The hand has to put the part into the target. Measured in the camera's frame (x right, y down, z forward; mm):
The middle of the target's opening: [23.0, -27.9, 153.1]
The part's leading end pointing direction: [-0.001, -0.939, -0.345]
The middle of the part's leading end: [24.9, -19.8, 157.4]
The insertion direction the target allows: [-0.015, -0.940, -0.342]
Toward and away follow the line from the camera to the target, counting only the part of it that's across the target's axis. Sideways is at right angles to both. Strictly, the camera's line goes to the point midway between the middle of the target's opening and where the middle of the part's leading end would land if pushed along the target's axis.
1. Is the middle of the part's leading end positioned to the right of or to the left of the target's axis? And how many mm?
right, 2 mm
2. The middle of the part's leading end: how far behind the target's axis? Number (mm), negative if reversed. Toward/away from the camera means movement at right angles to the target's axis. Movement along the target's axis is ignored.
2
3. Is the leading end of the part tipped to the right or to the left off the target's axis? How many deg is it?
right, 1°
